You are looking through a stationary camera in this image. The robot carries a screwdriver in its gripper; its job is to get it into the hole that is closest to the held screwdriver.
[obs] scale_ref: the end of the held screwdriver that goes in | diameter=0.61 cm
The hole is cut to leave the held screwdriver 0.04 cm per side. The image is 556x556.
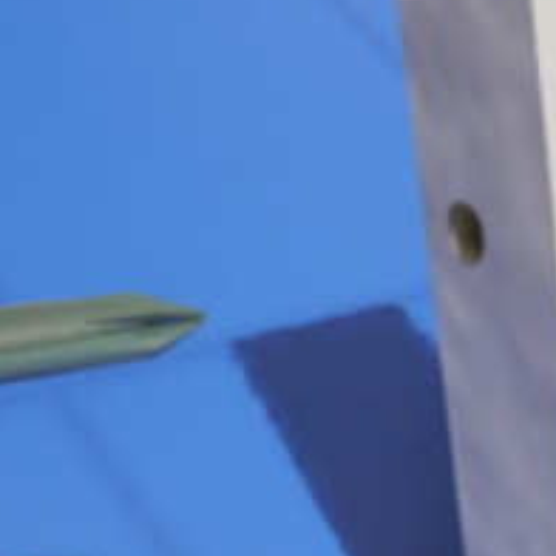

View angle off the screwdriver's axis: 65.1°
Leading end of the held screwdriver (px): x=202, y=317

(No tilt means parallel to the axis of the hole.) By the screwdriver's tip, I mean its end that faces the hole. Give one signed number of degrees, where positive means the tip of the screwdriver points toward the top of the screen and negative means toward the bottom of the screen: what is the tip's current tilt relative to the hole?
-3.9

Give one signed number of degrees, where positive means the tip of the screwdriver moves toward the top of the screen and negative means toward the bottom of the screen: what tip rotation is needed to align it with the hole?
3.9
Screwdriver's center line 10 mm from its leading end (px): x=80, y=334
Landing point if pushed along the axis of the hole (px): x=479, y=258
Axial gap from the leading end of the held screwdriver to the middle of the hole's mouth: 28.0 mm
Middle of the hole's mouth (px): x=465, y=234
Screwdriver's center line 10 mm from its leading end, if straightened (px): x=79, y=343

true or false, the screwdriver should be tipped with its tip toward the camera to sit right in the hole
true

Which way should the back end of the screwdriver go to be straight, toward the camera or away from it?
Away from the camera, by 4.8°.
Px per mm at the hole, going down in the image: 9.7

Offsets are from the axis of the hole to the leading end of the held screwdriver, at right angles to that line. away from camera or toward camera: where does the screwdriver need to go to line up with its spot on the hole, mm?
away from camera, 1.8 mm

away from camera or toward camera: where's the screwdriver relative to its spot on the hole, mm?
toward camera, 1.8 mm
